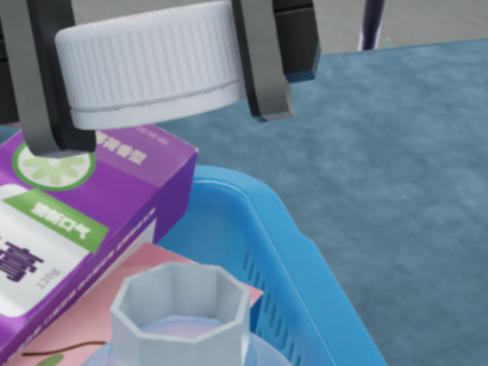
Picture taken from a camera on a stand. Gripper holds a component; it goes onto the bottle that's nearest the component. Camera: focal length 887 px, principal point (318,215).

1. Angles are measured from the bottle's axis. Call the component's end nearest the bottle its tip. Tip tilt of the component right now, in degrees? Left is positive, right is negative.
-11°
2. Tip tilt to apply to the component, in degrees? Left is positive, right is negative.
+11°
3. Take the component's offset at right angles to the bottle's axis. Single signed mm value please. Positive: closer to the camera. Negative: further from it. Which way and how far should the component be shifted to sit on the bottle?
9
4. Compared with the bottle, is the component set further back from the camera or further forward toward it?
Further back
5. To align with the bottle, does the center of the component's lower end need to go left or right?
Right
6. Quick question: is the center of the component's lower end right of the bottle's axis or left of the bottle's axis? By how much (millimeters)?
Left, 2 mm
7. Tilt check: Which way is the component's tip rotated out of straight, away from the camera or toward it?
The tip is rotated 17° toward the camera.
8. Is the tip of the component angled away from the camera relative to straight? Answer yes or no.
no
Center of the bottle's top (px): (182,299)
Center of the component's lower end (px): (164,108)
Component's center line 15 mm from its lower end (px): (147,26)
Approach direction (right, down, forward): [-0.06, 0.86, 0.51]
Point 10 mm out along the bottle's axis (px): (181,256)
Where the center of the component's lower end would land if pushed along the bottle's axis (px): (169,274)
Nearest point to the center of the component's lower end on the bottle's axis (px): (178,129)
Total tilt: 20°
